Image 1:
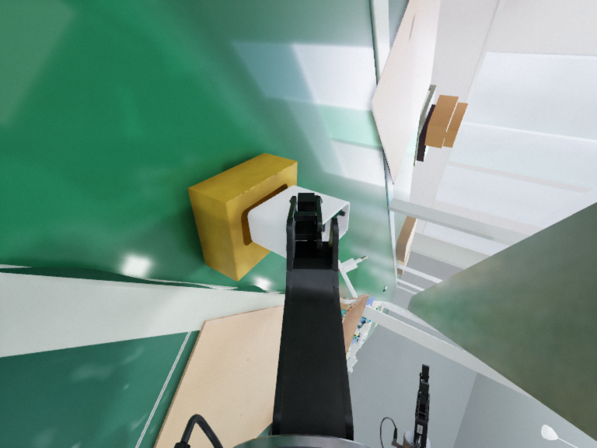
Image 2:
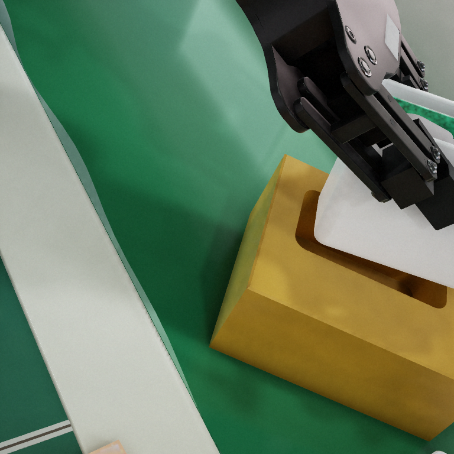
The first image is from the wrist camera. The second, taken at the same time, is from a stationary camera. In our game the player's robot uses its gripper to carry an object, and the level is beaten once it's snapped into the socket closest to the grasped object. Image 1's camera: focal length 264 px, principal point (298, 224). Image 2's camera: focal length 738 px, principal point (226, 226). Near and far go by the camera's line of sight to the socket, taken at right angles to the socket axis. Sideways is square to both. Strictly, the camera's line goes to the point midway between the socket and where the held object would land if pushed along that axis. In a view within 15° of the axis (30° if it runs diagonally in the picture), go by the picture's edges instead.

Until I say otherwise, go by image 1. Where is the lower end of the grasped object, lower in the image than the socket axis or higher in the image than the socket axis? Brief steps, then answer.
Leading end at (274, 211), socket at (267, 213)
Gap along the axis ≈ 4.6 mm
Pushed straight in, it lands at (269, 210)
Its miss has a component of 3.5 px up in the image
Scale that way ≈ 1.17 px/mm
Offset = 3.5 / 1.17 = 3.0 mm
Answer: Higher
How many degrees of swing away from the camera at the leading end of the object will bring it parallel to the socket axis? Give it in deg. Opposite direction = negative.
-7
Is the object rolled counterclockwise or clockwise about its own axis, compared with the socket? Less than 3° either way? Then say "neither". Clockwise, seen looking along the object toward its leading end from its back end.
neither
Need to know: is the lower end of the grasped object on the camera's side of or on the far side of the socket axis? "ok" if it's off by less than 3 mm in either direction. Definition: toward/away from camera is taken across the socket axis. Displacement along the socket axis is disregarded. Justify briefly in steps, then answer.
Image 1: leading end at (274, 211), socket at (267, 213)
Image 2: leading end at (388, 241), socket at (374, 247)
Let g be the gap along the axis, d the offset away from image 1's camera, and s the offset downward in image 1
s ≈ -3.0 mm
In image 1 it looks 5.0 mm out along the axis: 0.85 g + 0.53 d = 5.0
In image 2 it looks 2.9 mm across the axis (right is positive): 0.95 d - 0.3 s = 2.9
Solving: g = 4.6 mm, d = 2.1 mm
Answer: ok
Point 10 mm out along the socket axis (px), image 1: (276, 216)
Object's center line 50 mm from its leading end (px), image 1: (323, 231)
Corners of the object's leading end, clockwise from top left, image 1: (245, 212), (294, 183), (296, 211), (251, 243)
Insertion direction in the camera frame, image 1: [-0.85, -0.32, 0.42]
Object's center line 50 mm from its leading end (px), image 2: (449, 137)
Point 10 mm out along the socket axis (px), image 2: (387, 230)
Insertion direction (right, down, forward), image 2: [-0.35, 0.63, 0.69]
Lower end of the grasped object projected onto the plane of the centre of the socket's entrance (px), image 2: (382, 249)
